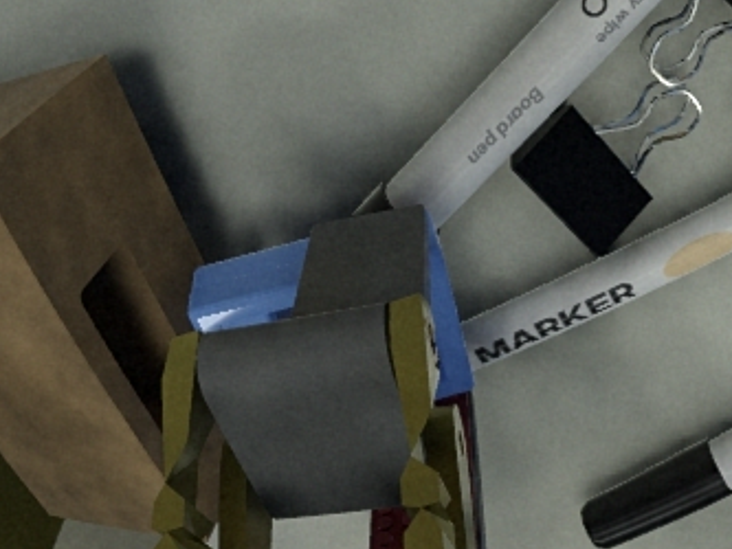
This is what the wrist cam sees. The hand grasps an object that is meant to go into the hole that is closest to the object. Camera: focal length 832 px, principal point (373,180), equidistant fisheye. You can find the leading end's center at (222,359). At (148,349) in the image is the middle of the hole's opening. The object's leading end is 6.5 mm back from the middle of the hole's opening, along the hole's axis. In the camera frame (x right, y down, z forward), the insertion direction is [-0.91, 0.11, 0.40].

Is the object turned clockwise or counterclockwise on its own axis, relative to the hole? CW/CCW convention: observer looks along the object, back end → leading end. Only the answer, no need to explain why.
Counterclockwise

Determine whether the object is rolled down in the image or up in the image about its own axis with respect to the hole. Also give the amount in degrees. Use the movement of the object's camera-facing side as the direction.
Down, 3°

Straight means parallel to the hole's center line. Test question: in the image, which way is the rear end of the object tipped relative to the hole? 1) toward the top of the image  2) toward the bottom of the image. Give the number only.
1

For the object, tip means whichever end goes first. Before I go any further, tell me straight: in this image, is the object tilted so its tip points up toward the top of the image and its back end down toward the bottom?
No

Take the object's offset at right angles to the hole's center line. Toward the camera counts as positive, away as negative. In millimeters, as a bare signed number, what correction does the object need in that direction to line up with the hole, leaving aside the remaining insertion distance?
19

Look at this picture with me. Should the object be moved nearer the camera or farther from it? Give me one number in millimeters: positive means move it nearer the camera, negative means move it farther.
+19 mm

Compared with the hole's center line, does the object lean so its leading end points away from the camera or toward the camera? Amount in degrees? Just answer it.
Toward, 19°

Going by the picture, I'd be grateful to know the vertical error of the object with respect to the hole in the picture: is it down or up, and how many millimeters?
Down, 2 mm

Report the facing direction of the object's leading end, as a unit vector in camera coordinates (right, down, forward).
[-0.96, 0.26, 0.03]

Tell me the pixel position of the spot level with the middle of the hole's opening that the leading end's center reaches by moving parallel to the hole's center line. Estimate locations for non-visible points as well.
(199,359)

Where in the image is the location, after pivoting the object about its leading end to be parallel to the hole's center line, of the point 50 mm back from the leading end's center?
(428,356)
